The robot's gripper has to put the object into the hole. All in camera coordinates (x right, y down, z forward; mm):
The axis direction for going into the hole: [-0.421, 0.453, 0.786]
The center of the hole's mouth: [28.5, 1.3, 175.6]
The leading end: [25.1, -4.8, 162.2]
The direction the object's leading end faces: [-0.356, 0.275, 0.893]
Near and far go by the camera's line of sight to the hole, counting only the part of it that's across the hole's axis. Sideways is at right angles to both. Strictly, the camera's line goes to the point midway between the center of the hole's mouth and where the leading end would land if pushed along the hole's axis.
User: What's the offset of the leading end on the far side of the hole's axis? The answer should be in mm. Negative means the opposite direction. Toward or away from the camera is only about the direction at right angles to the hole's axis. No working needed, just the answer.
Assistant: -8
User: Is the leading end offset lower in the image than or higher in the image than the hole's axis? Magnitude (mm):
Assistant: Higher, 6 mm
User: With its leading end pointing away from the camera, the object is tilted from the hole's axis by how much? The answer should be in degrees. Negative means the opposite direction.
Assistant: 11
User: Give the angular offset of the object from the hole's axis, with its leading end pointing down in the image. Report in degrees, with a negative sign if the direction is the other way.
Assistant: -6
